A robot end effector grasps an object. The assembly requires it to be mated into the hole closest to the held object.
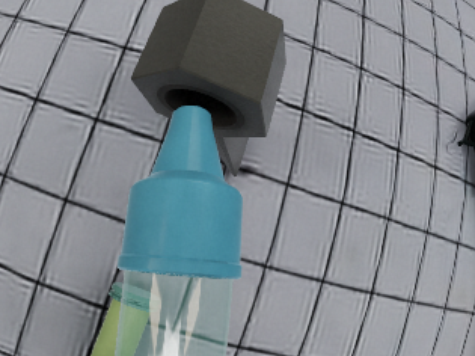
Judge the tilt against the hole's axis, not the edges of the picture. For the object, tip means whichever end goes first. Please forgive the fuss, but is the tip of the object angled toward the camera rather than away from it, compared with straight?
No
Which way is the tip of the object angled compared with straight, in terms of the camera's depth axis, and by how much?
Away from the camera, 7°
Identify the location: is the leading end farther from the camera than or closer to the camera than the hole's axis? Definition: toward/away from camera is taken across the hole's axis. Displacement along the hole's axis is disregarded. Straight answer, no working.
closer
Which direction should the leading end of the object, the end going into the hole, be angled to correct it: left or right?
right
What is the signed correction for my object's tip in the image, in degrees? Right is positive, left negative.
15°
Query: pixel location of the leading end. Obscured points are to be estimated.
(192, 112)
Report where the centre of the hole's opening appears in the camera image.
(200, 108)
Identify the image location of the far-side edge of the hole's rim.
(195, 120)
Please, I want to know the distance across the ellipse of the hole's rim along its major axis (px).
77 px
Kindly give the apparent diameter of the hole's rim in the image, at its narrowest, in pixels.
28 px
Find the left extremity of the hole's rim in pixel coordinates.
(164, 95)
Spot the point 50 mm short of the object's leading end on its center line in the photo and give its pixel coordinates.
(178, 283)
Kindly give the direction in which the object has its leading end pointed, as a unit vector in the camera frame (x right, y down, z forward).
[0.11, -0.93, 0.36]
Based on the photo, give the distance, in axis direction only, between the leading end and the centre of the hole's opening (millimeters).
9.0 mm
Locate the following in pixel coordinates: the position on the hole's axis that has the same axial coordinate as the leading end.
(191, 131)
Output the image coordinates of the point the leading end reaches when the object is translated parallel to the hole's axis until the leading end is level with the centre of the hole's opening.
(201, 87)
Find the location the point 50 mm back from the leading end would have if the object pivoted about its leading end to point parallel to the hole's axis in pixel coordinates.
(131, 271)
